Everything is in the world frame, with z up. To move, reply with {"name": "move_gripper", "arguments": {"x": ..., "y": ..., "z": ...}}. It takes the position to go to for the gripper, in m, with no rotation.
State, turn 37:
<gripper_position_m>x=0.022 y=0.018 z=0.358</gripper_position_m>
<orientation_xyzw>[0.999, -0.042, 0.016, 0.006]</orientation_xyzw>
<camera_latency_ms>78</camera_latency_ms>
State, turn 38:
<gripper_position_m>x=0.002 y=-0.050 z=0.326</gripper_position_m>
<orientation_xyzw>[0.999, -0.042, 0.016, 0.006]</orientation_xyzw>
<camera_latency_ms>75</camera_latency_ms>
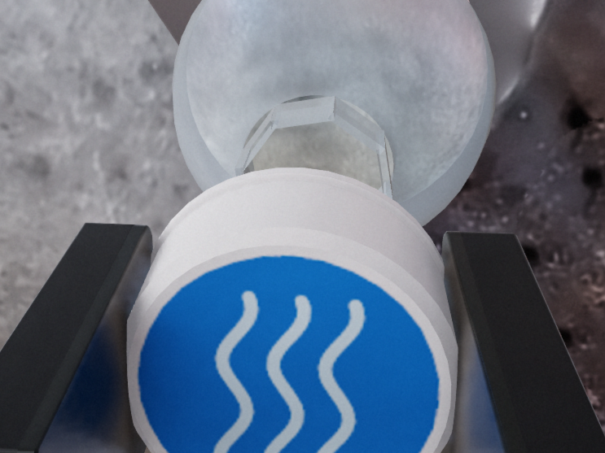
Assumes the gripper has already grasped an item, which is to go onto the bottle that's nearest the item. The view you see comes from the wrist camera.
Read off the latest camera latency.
75 ms
